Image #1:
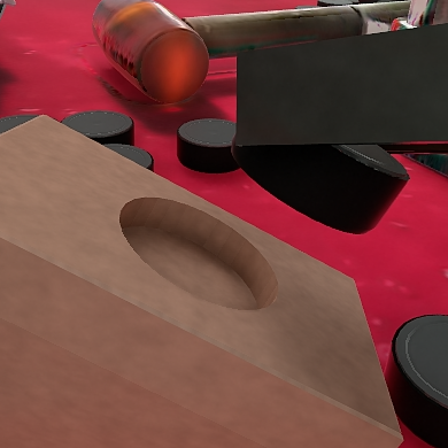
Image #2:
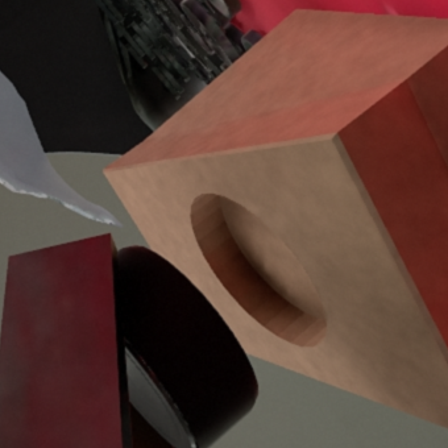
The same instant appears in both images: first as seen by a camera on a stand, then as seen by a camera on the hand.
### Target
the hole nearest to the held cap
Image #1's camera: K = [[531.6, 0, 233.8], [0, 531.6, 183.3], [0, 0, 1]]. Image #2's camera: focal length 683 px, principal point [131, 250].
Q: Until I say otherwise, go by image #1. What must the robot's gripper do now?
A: Shift the held cap 11 mm left and 7 mm to the near side. Then slide it straight in.
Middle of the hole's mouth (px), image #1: [202, 248]
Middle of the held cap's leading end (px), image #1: [300, 186]
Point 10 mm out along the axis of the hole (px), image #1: [224, 209]
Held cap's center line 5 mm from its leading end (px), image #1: [312, 166]
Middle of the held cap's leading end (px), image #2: [189, 324]
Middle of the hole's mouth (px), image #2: [253, 271]
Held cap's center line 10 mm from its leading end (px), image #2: [144, 360]
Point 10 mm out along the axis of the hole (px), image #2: [216, 302]
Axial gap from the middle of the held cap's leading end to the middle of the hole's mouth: 21 mm
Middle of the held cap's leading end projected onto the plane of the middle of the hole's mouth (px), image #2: [275, 254]
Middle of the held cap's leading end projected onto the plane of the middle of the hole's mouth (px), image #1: [252, 262]
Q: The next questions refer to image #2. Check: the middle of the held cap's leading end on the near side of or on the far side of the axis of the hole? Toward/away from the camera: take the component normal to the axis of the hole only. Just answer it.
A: Near side
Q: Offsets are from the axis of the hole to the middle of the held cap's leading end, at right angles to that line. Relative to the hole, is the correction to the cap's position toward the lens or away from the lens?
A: Away from the lens
